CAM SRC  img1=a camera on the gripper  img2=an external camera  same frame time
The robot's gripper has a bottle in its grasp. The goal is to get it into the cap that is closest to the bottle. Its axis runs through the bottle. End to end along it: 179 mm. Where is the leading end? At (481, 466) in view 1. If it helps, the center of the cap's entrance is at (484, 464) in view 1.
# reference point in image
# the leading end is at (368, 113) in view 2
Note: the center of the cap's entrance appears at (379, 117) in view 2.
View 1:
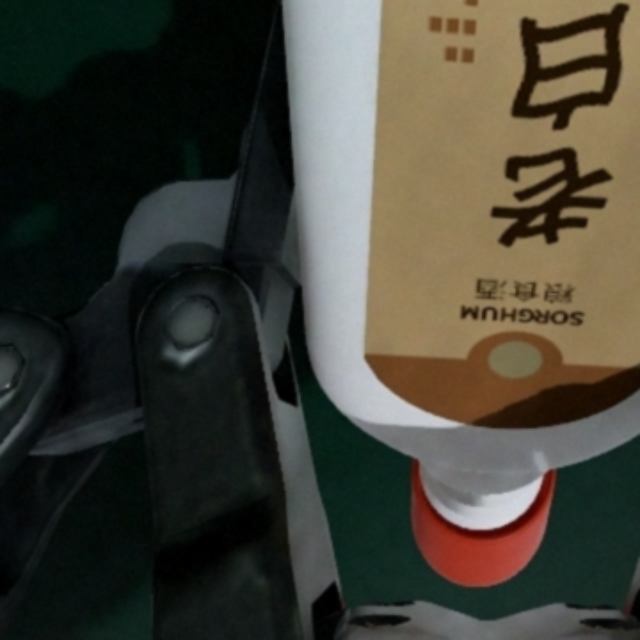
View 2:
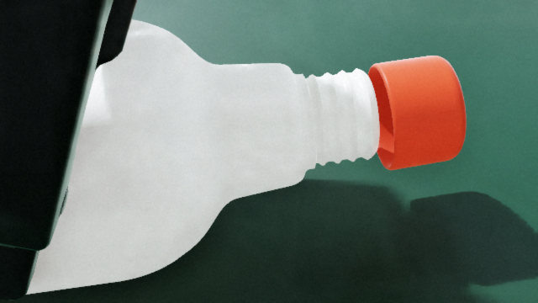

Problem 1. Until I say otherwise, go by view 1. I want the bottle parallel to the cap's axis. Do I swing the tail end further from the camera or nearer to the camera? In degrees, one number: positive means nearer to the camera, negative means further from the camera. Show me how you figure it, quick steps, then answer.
If it were straight, the bottle would be seen about 30° from end-on
It's seen about 28° from end-on
Its tail end leans 30 - 28 = 2° nearer to the camera, so its leading end points further from the camera
So: -2

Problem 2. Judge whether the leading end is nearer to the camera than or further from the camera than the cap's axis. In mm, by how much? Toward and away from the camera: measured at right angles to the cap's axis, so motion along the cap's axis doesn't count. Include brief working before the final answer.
View 1: leading end at (481, 466), cap at (484, 464)
View 2: leading end at (368, 113), cap at (379, 117)
Let g be the gap along the axis, d the offset away from view 1's camera, and s the offset to the right in view 1
s ≈ -0.5 mm
In view 1 it looks -0.5 mm out along the axis: 0.5 g + 0.87 d = -0.5
In view 2 it looks 2.7 mm out along the axis: 0.98 g + 0.14 d + 0.17 s = 2.7
Solving: g = 3.2 mm, d = -2.4 mm
So: Nearer, 2.4 mm
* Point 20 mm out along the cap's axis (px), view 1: (491, 403)
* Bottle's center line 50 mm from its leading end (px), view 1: (500, 303)
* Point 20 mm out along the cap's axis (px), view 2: (306, 128)
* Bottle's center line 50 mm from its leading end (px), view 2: (182, 137)
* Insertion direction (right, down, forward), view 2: [0.99, -0.15, 0.02]
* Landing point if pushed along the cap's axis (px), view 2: (380, 111)
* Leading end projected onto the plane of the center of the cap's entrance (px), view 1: (480, 476)

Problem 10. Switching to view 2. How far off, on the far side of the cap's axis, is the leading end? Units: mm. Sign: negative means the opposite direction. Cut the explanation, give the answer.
-1.9

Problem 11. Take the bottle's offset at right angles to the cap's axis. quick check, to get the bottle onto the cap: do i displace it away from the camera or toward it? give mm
away from the camera, 1.9 mm
